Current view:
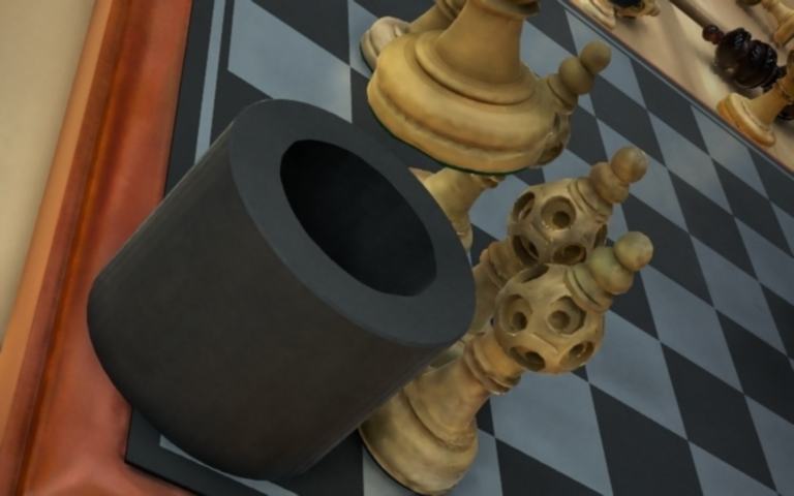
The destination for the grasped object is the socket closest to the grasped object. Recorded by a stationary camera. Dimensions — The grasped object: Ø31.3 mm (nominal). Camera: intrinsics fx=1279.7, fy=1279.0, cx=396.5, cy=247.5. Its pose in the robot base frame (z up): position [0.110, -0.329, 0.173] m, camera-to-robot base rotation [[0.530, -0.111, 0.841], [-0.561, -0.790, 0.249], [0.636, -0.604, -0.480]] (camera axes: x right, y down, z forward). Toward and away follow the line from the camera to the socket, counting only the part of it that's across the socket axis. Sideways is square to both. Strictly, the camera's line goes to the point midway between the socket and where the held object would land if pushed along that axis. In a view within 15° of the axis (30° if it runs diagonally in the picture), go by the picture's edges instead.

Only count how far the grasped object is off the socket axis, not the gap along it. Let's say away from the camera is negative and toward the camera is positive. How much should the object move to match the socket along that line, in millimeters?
+0.7 mm
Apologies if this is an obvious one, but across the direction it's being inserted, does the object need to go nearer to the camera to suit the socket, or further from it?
nearer
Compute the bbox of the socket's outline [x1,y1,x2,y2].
[280, 139, 436, 296]
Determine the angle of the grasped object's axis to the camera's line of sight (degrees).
62 degrees
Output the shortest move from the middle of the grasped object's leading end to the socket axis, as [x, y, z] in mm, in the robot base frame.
[-0.6, -0.3, 0.0]
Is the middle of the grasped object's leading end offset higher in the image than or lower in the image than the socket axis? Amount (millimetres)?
higher, 0.1 mm
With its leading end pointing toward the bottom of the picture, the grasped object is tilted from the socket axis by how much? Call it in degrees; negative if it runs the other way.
22
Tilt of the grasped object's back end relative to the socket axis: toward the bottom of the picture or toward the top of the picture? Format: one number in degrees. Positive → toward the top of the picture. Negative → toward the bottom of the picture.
22
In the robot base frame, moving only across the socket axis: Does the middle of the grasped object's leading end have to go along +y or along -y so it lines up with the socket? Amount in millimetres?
-y, 0.3 mm
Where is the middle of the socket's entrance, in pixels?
(360, 216)
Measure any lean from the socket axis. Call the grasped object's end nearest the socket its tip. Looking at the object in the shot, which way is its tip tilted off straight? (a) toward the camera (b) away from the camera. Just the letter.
b
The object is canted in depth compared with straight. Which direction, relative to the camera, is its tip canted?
Away from the camera
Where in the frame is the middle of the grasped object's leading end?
(454, 123)
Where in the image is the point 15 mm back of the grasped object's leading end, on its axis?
(483, 46)
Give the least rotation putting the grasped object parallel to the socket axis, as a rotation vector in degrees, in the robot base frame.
[18, 14, 0]
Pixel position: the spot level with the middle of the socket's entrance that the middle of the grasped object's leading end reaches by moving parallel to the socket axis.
(361, 214)
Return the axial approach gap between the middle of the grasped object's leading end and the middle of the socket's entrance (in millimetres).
24.9 mm
